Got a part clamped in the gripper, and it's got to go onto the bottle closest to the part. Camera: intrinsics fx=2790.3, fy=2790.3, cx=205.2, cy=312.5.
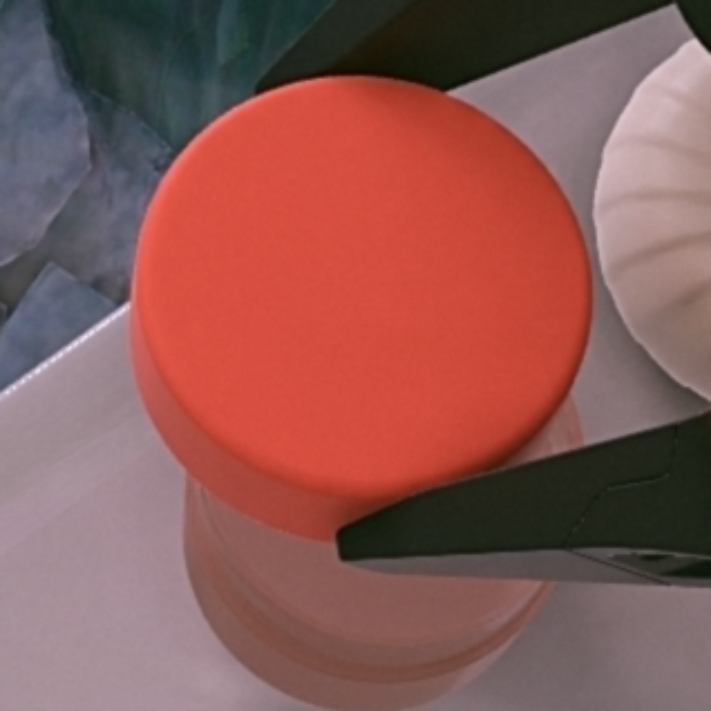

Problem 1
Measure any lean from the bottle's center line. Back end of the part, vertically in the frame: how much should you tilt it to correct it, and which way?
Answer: 7°, down

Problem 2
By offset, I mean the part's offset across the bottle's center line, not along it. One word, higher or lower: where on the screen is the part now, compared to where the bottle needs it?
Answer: higher

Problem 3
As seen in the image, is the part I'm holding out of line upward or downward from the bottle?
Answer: upward

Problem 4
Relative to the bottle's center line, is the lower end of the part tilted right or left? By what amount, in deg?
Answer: 2° left

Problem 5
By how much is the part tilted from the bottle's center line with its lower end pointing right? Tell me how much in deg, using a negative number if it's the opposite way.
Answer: -2

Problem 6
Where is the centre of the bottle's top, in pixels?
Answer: (394, 455)

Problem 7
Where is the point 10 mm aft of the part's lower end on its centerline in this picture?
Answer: (359, 301)

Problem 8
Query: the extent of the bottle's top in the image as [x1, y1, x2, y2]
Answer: [202, 271, 584, 645]

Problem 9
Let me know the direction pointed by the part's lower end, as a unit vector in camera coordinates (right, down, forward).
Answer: [-0.05, 0.38, 0.92]

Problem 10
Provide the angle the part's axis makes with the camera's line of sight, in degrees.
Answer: 23

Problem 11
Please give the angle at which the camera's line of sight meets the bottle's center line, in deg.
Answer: 13

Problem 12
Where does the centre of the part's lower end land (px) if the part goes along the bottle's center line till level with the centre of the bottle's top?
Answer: (347, 346)

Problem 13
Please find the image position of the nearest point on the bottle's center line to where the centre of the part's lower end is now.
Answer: (398, 443)

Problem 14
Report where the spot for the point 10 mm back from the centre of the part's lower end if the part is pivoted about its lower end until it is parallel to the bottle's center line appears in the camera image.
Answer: (356, 311)
